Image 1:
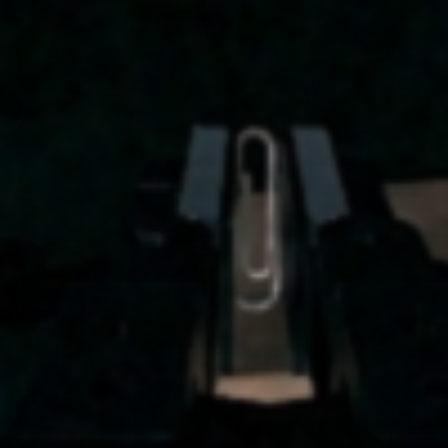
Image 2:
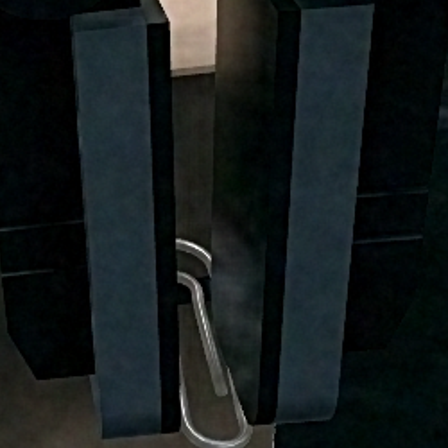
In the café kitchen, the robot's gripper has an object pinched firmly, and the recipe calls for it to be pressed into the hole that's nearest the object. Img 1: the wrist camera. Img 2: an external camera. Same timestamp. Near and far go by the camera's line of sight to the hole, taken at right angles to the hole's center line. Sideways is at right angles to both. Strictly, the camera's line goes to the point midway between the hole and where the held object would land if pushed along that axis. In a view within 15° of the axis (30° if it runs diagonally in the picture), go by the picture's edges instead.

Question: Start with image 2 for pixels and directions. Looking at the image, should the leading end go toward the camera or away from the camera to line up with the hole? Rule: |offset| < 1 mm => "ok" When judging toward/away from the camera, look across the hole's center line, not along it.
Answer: away

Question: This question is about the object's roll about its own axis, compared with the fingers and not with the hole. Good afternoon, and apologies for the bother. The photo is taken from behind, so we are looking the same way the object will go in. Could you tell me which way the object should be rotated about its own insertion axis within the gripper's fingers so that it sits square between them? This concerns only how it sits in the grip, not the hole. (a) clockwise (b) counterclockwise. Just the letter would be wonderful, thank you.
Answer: b

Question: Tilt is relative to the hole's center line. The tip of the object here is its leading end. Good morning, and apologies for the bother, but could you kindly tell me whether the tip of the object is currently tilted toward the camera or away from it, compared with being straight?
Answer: Toward

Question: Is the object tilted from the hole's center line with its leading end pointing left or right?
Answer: right

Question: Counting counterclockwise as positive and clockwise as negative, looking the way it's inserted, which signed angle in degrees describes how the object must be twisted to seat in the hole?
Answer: 9°

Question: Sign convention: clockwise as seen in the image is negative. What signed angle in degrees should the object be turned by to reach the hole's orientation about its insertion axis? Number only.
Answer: 9
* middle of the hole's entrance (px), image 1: [257, 297]
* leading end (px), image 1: [253, 310]
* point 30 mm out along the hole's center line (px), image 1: [241, 124]
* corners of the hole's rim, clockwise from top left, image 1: [227, 296], [288, 291], [288, 299], [226, 303]
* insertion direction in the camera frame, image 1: [0.08, 0.94, 0.34]
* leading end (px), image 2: [173, 240]
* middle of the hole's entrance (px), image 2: [164, 294]
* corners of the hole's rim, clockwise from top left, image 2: [118, 288], [211, 277], [210, 299], [118, 310]
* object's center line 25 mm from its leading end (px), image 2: [207, 416]
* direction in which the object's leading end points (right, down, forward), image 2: [-0.02, -0.69, 0.72]
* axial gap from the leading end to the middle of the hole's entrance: 1 mm
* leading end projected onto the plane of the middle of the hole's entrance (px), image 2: [169, 233]
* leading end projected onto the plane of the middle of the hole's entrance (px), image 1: [254, 318]
